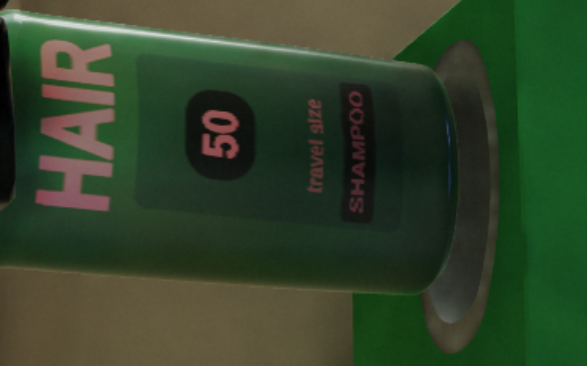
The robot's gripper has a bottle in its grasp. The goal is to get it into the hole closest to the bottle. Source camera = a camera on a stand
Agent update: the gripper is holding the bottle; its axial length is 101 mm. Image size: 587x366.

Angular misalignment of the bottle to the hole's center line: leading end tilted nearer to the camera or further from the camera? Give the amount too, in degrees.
Further, 1 degree
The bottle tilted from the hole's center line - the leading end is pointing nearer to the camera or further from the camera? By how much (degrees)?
Further, 1 degree
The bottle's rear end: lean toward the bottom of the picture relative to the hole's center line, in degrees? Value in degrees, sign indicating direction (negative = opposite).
0
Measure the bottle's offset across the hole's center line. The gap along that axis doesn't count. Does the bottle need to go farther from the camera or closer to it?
Farther from the camera, by 5 mm.
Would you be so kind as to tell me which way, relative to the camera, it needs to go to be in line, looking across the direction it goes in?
Away from the camera
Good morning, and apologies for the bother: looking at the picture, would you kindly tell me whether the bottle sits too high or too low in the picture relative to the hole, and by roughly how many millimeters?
Too high, by 2 mm
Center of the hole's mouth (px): [454, 195]
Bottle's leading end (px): [432, 181]
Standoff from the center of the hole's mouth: 6 mm
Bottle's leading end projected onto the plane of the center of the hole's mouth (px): [466, 184]
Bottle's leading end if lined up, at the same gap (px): [421, 191]
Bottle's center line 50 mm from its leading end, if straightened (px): [152, 150]
